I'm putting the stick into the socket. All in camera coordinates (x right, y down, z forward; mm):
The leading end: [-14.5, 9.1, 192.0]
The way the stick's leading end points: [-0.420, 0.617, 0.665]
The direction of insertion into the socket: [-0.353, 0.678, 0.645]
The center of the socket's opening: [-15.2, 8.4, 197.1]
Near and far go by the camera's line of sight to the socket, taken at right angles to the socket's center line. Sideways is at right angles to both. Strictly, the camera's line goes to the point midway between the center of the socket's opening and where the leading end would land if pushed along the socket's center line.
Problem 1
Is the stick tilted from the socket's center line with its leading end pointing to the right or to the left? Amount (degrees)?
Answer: Left, 5 degrees
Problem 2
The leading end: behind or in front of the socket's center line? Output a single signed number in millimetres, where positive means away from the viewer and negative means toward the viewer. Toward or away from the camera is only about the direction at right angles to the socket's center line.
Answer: -4.1
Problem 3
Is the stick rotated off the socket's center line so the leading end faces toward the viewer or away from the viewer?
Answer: Away
